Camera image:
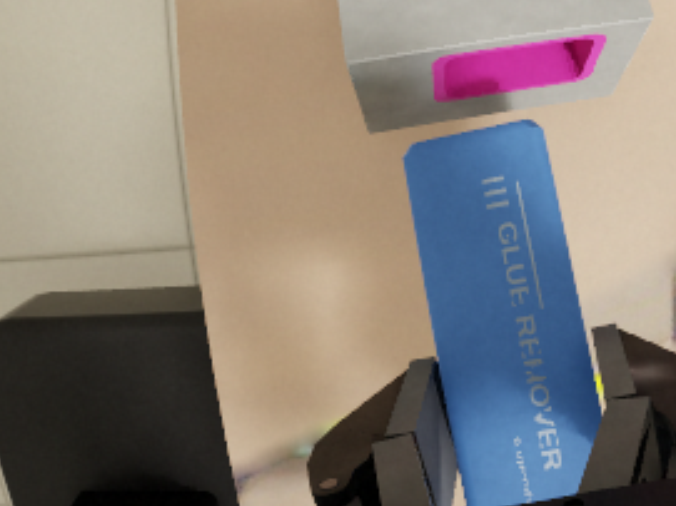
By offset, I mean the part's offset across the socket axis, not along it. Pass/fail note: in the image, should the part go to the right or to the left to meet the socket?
To the right
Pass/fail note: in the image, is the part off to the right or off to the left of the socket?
Off to the left
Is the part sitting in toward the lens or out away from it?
out
